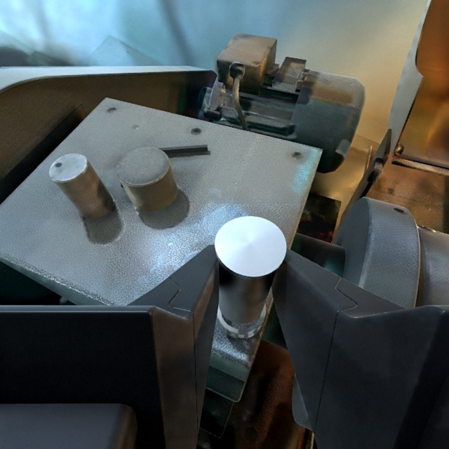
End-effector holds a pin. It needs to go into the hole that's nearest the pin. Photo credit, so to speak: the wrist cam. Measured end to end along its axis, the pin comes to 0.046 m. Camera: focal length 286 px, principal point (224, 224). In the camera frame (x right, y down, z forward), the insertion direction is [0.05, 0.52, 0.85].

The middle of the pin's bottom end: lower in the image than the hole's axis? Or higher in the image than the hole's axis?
lower
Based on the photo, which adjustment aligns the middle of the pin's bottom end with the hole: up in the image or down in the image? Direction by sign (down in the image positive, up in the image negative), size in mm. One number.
-3
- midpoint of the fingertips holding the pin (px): (240, 258)
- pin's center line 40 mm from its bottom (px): (248, 253)
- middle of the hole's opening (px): (240, 307)
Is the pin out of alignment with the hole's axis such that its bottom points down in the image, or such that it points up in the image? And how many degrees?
down, 5 deg
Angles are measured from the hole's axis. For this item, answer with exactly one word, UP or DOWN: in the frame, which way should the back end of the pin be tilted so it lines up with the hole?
DOWN
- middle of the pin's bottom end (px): (240, 300)
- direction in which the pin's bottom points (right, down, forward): [-0.02, 0.60, 0.80]
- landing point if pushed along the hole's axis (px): (240, 313)
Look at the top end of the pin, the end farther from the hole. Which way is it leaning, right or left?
Right
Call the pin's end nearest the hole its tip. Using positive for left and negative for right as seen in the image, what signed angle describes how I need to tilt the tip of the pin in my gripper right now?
-4°
